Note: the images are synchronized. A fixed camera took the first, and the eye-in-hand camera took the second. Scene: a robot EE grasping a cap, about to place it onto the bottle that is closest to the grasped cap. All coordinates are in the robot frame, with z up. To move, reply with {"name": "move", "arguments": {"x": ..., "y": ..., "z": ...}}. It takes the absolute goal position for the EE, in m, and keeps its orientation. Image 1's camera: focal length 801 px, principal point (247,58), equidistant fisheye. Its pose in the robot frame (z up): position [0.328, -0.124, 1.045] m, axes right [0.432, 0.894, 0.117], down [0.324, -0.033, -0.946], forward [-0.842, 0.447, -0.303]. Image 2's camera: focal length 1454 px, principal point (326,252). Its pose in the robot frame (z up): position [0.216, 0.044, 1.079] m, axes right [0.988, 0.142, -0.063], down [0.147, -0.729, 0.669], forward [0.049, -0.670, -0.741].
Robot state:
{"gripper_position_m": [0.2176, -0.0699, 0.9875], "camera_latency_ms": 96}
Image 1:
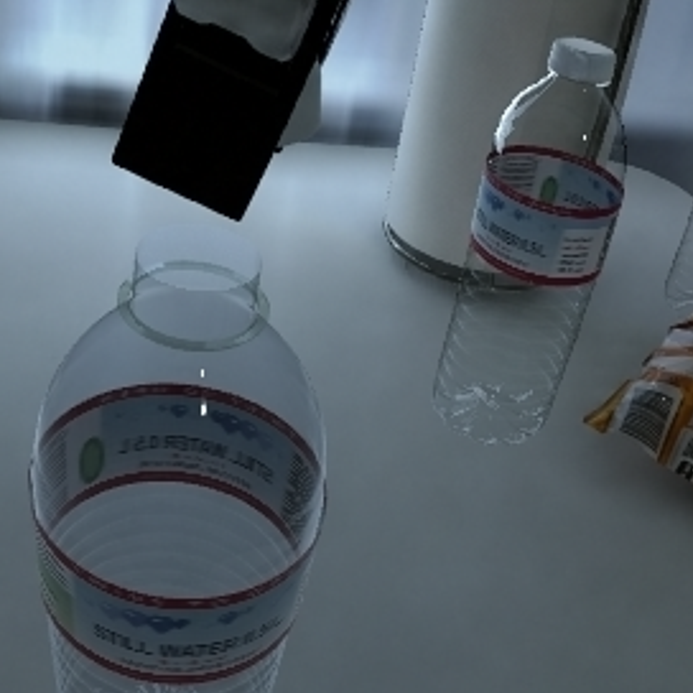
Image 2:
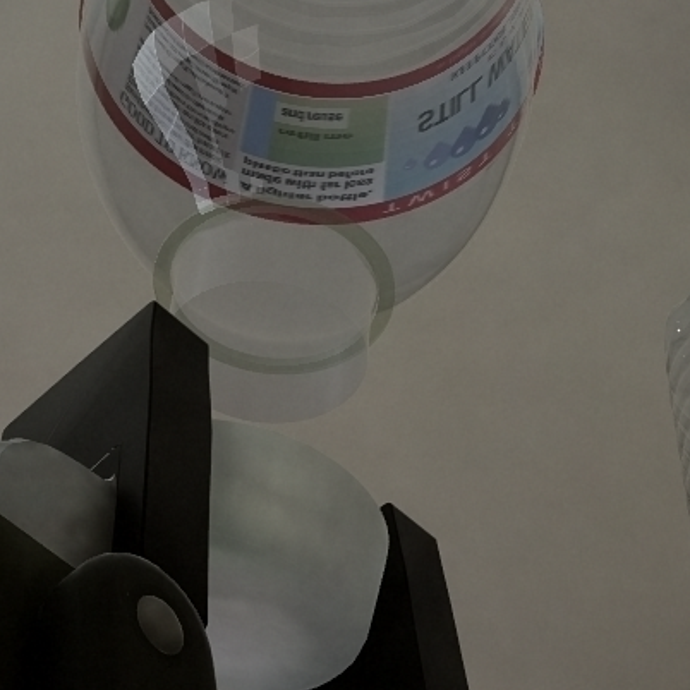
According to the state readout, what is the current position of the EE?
[0.2176, -0.0699, 0.9875]

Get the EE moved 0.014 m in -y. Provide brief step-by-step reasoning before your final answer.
Now at [0.2176, -0.0699, 0.9875]
Move by [0.0000, -0.0140, 0.0000]
x: 0.2176 + 0.0000 = 0.2176
y: -0.0699 - 0.0140 = -0.0839
z: 0.9875 + 0.0000 = 0.9875
Answer: {"name": "move", "arguments": {"x": 0.2176, "y": -0.0839, "z": 0.9875}}
